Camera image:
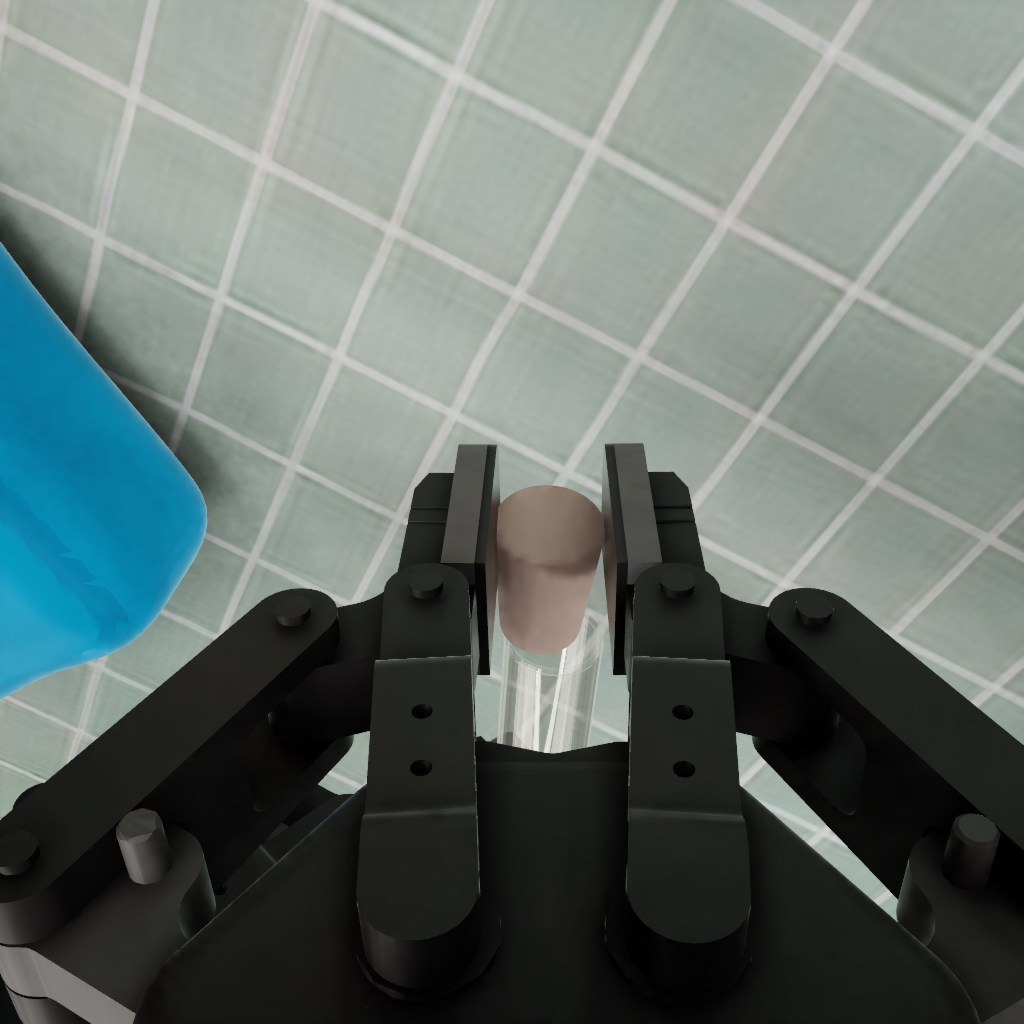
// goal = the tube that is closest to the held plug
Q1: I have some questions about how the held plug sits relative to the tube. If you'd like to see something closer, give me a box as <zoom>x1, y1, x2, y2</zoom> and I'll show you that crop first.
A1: <zoom>390, 460, 670, 740</zoom>
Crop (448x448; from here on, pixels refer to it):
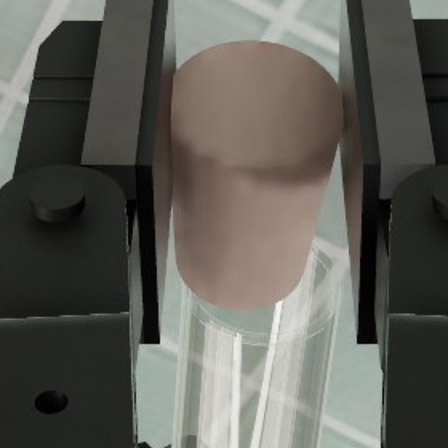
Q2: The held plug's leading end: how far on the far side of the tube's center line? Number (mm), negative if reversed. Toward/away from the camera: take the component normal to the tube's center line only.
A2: 0
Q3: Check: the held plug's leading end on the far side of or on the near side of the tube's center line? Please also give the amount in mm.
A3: 0 mm
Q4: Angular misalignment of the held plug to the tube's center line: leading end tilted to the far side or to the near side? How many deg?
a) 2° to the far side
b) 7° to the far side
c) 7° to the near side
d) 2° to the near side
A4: b
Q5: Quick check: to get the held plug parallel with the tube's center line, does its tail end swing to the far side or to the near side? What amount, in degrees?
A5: 7° to the far side
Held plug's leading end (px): (240, 261)
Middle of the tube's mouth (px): (262, 280)
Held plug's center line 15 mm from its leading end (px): (248, 177)
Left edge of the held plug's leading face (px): (175, 254)
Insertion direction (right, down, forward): [-0.05, 0.78, 0.63]
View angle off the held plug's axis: 39°
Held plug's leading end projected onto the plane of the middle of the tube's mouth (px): (238, 275)
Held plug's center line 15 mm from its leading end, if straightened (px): (249, 166)
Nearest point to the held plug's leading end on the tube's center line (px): (264, 265)
